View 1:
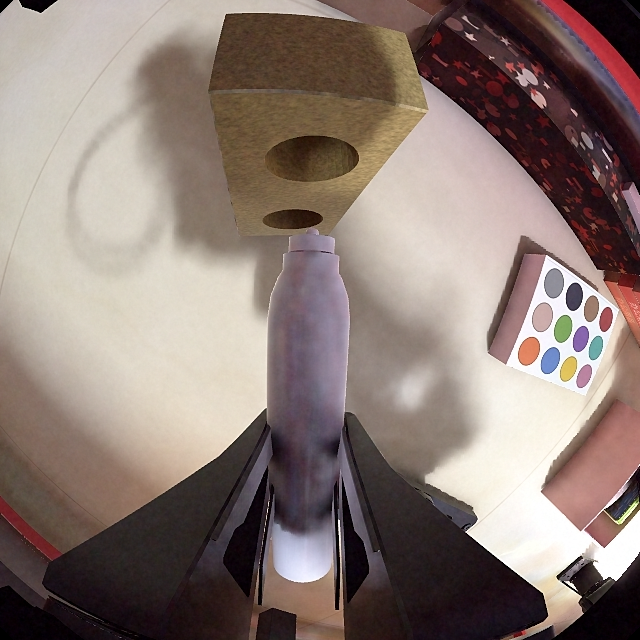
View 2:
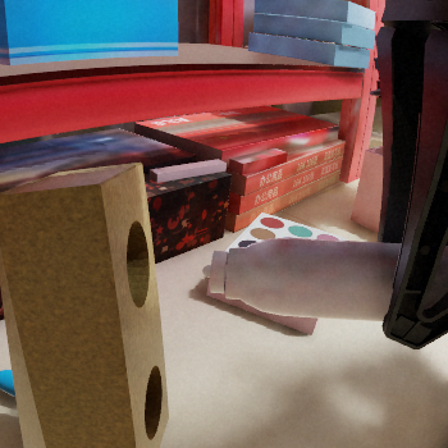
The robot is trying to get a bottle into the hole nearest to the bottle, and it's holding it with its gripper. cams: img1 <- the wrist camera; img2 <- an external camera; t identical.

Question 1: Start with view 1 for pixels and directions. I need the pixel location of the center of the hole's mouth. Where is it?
(311, 161)
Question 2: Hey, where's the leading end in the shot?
(312, 227)
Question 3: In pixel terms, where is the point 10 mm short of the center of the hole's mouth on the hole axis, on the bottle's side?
(312, 191)
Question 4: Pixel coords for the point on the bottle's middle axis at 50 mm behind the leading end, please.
(305, 401)
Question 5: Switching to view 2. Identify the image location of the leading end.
(202, 270)
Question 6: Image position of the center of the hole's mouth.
(139, 264)
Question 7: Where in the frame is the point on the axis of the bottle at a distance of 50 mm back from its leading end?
(363, 281)
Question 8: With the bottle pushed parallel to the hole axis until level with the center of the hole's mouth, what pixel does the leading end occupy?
(140, 273)
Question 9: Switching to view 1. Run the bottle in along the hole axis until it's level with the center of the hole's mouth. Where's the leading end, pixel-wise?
(309, 166)
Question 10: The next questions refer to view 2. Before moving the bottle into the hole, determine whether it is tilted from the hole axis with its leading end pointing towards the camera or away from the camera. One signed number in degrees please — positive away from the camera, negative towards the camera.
1
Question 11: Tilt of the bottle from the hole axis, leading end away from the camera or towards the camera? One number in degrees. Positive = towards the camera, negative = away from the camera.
-1
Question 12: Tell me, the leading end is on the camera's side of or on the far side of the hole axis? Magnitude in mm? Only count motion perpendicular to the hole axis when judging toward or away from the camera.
far side, 0.9 mm
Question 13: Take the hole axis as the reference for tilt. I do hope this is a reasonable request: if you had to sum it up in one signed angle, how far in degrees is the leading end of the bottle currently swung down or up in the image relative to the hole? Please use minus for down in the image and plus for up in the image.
+7°
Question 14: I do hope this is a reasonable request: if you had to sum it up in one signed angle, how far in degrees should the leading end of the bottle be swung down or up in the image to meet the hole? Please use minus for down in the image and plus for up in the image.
-7°
